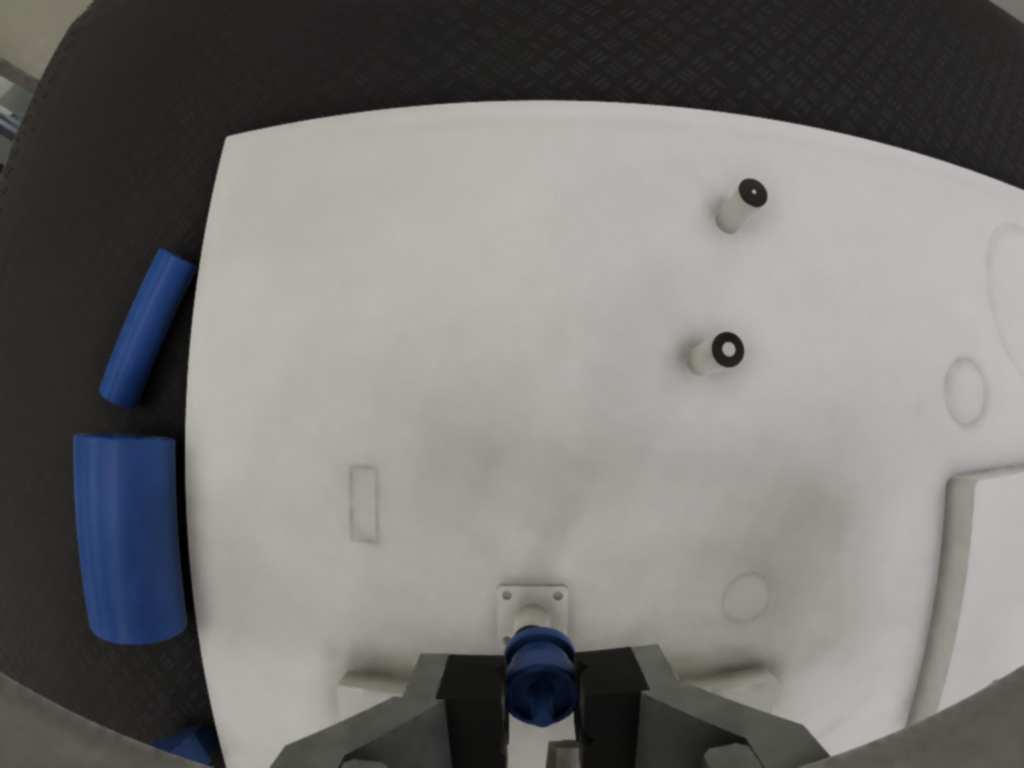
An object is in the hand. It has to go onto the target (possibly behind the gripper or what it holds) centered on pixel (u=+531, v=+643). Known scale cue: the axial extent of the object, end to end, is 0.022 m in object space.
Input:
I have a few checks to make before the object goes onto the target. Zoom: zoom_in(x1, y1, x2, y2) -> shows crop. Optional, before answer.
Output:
zoom_in(450, 580, 620, 750)
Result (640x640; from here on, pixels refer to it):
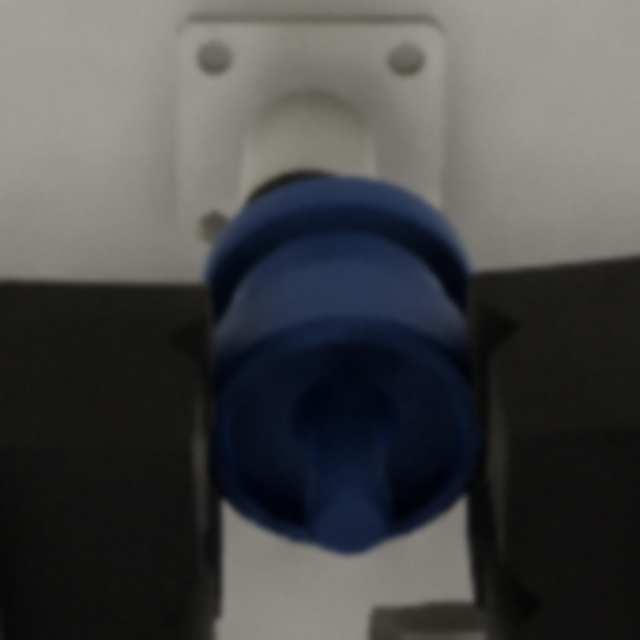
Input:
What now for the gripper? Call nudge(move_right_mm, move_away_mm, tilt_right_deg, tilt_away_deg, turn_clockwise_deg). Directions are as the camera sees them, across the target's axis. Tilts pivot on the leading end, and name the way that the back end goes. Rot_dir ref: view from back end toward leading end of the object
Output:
nudge(-1.6, 1.4, -1, -3, 0)
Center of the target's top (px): (307, 237)
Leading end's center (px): (337, 291)
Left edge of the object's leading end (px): (198, 292)
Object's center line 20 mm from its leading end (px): (348, 498)
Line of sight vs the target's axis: 24.3°
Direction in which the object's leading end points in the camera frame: [0.03, 0.05, 1.00]
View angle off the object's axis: 28.5°
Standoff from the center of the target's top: 10 mm
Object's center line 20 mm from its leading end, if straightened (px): (340, 482)
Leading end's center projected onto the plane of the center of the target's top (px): (335, 216)
